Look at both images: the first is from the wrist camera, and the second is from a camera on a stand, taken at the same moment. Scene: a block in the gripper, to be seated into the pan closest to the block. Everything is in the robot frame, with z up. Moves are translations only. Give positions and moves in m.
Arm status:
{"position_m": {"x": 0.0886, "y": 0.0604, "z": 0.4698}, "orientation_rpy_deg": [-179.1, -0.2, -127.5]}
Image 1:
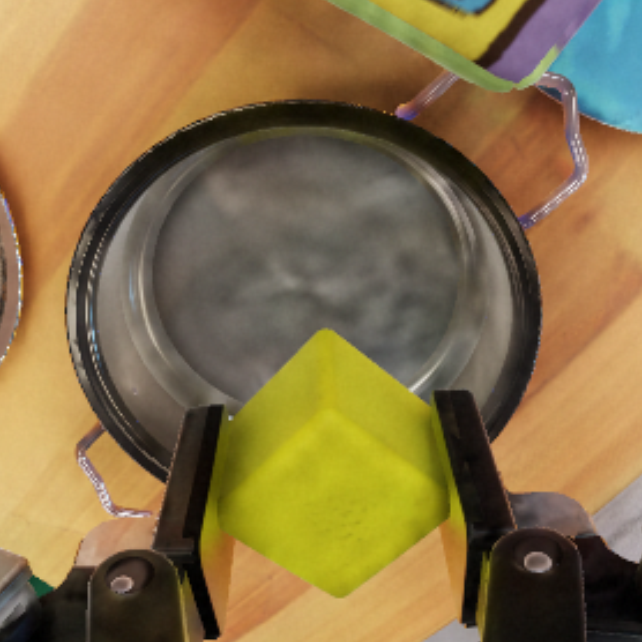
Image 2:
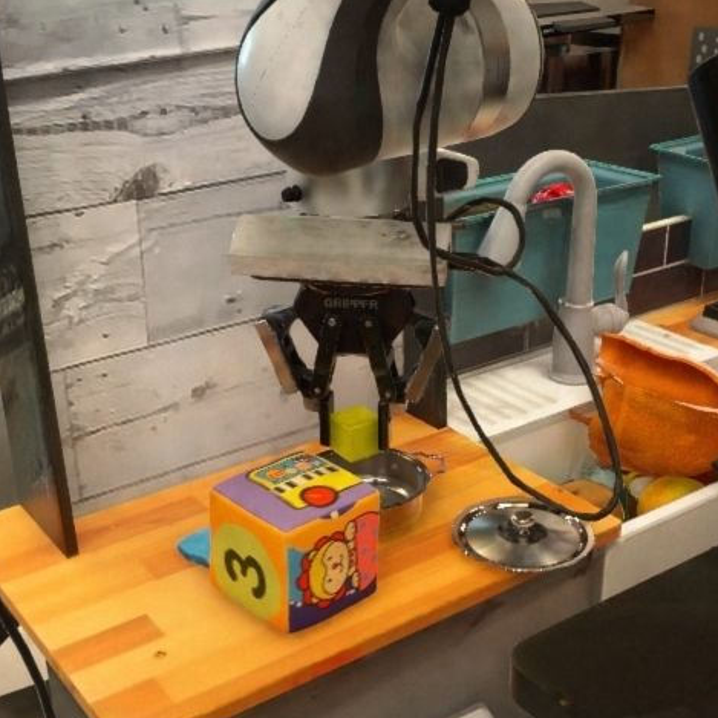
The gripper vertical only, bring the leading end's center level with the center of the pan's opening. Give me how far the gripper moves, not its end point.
{"x": 0.0000, "y": 0.0000, "z": -0.0170}
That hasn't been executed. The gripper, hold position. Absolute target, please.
{"x": 0.0886, "y": 0.0604, "z": 0.4698}
